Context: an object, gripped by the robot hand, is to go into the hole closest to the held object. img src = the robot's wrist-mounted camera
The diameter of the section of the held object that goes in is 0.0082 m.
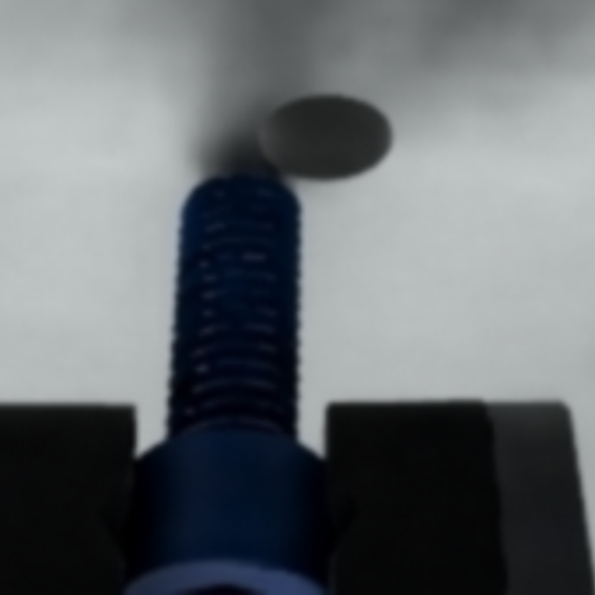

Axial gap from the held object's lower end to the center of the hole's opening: 2.4 mm
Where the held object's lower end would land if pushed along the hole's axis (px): [242, 177]
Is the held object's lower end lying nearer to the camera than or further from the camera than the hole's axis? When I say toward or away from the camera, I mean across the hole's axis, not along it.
Further
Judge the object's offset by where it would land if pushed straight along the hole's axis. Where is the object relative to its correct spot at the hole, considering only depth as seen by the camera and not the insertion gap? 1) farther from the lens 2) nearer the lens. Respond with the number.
1
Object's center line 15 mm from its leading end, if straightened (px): [235, 404]
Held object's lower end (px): [241, 205]
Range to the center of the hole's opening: 12.9 cm
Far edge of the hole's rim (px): [325, 180]
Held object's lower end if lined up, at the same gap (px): [327, 168]
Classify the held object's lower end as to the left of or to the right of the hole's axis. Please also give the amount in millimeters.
5.8 mm left
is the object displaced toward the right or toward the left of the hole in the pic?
toward the left
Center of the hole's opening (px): [326, 139]
